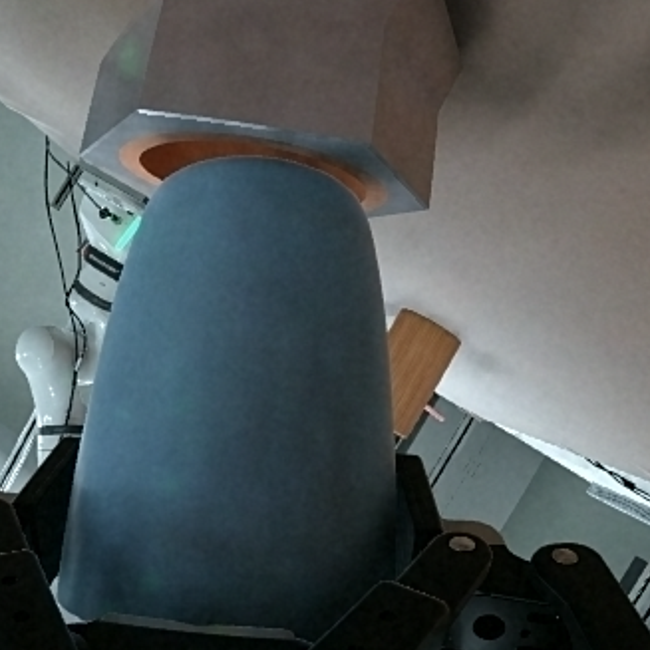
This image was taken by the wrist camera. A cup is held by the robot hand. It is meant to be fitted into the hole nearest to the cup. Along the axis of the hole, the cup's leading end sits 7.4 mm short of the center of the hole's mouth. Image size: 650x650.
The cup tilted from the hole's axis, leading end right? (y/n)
No

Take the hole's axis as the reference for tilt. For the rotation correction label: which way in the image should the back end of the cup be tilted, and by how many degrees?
Left, 3.9°

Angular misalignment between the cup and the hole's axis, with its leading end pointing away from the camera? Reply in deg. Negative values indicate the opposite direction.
12.6

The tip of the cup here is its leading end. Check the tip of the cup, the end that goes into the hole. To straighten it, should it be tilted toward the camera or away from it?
Toward the camera

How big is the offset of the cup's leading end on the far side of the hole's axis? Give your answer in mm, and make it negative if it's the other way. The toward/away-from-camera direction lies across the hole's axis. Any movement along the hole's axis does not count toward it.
-12.3

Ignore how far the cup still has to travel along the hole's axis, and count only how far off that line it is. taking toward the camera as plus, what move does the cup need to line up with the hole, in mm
-12.3 mm

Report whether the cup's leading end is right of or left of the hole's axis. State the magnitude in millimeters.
Right, 2.6 mm

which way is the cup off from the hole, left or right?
right

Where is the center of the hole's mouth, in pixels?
(252, 180)

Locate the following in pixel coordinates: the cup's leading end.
(259, 196)

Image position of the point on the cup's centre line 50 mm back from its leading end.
(243, 383)

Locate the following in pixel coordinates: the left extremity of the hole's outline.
(140, 163)

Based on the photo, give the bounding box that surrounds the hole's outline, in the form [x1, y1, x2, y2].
[139, 140, 366, 210]

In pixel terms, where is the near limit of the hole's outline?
(257, 145)

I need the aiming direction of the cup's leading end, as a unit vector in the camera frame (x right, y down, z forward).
[0.08, -0.96, 0.27]

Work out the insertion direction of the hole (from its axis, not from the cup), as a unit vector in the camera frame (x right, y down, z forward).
[0.16, -0.99, 0.06]

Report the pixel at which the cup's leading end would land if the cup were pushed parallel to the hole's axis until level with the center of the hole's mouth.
(263, 170)
